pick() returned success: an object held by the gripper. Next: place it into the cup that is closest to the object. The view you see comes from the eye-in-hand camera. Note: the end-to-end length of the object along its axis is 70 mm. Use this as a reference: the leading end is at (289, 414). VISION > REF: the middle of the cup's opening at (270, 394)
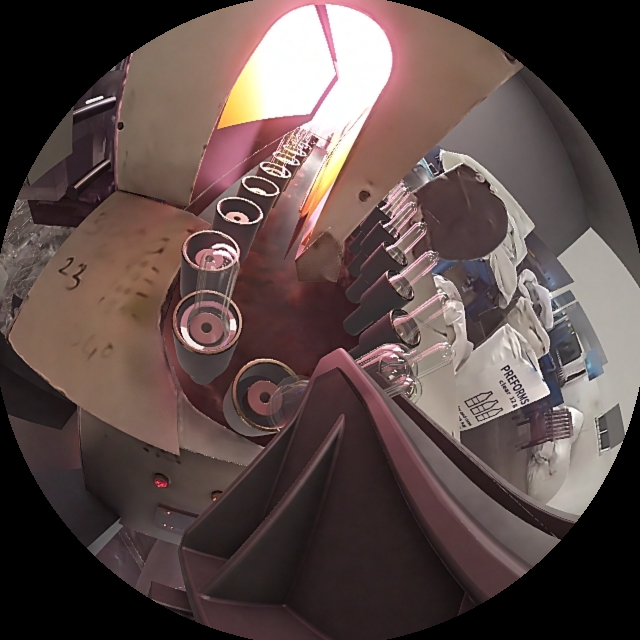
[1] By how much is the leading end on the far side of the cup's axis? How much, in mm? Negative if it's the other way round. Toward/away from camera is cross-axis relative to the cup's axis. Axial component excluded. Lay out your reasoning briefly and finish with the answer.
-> Leading end at (289, 414), cup at (270, 394)
Gap along the axis ≈ 4.2 mm
Pushed straight in, it lands at (286, 415)
Its miss has a component of 4.0 px away from the camera
Scale that way ≈ 1.84 px/mm
Offset = 4.0 / 1.84 = 2.2 mm
Final answer: 2.2
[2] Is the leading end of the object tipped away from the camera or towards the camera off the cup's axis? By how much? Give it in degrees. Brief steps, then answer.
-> If it were straight, the object would be seen about 23° from end-on
It's seen about 32° from end-on
Its back end leans 32 - 23 = 9° away from the camera, so its leading end points towards the camera
Final answer: Towards, 9°
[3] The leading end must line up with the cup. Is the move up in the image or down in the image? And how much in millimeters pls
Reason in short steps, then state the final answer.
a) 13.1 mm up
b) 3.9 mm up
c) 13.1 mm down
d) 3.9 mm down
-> Leading end at (289, 414), cup at (270, 394)
Gap along the axis ≈ 4.2 mm
Pushed straight in, it lands at (286, 415)
Its miss has a component of 26.2 px down in the image
Scale that way ≈ 2.0 px/mm
Offset = 26.2 / 2.0 = 13.1 mm
Final answer: a
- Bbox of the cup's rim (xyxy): [237, 362, 301, 427]
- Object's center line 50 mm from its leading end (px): (367, 381)
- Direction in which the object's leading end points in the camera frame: [-0.59, 0.51, 0.62]
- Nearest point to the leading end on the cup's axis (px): (272, 392)
